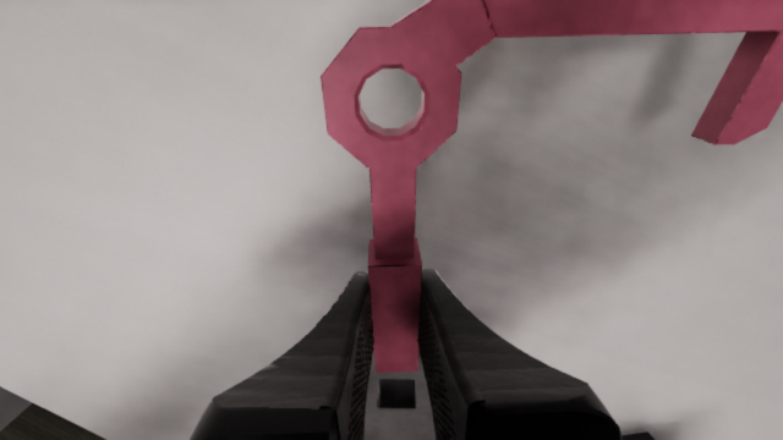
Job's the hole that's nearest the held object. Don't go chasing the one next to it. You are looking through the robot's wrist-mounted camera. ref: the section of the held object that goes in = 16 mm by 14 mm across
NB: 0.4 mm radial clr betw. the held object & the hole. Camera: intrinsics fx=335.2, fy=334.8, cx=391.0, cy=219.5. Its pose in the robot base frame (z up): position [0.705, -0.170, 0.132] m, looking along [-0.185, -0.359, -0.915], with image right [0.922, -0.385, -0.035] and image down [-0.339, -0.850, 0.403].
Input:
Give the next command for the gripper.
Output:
Tilt the held object's rear end 8.5° away from the camera, pivoting on its leading end. Turn it 3.4° clockwise, as seen from its rear end. Shift the held object 7.5 mm away from the camera. Then guide it straight in.
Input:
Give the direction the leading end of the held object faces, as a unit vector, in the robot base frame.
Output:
[-0.37, -0.92, -0.15]
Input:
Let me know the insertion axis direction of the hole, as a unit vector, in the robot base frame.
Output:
[-0.36, -0.93, 0.00]
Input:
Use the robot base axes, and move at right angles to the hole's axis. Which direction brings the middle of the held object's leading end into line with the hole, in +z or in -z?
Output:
-z
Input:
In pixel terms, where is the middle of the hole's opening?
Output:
[396, 393]
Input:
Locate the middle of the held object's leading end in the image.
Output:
[396, 356]
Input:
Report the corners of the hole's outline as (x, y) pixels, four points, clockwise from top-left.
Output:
[379, 379], [414, 379], [415, 408], [376, 407]
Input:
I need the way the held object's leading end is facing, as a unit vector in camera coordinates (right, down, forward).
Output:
[0.02, 0.85, 0.53]
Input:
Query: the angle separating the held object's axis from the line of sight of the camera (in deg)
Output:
35.6°
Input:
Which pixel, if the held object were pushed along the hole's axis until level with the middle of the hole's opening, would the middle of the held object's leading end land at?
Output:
[397, 408]
